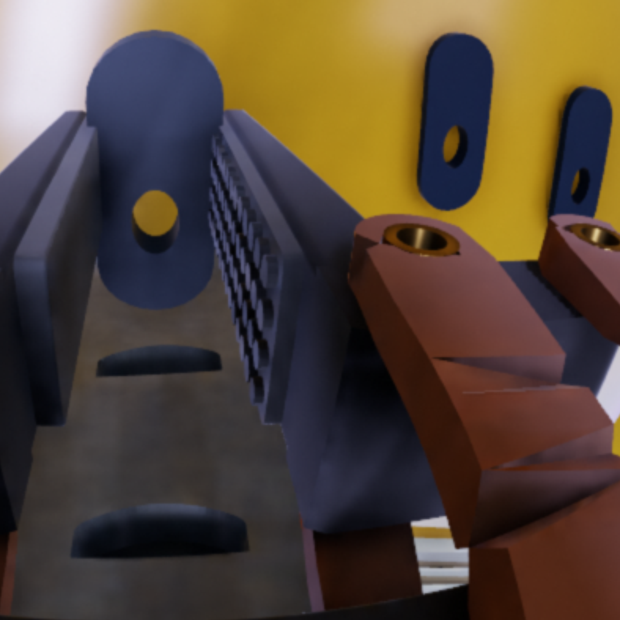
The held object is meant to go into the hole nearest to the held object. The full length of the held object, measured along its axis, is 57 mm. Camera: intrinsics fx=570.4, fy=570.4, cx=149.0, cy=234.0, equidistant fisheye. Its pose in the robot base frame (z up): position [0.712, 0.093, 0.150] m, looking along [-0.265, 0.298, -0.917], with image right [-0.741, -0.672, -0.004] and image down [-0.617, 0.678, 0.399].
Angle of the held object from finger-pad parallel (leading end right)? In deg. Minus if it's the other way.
0

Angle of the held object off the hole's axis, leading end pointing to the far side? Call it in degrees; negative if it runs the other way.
10

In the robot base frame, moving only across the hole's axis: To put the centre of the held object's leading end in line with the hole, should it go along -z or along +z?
+z

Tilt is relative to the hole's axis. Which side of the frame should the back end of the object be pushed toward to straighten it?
Left

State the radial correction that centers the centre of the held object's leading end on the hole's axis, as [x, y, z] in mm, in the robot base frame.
[0.2, 0.2, 1.8]

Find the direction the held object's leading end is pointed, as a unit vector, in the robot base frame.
[-0.67, 0.73, -0.17]

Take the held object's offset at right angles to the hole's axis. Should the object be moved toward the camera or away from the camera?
toward the camera

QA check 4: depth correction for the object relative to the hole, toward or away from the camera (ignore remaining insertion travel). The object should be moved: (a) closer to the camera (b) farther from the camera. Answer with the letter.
a

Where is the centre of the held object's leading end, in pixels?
(155, 300)

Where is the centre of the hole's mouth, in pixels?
(158, 359)

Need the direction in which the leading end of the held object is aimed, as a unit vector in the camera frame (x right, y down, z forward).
[0.01, 0.83, 0.55]

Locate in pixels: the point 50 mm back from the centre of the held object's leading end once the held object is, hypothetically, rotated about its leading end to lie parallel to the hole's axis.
(137, 63)

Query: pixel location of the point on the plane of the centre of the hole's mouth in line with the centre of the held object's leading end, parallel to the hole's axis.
(159, 354)
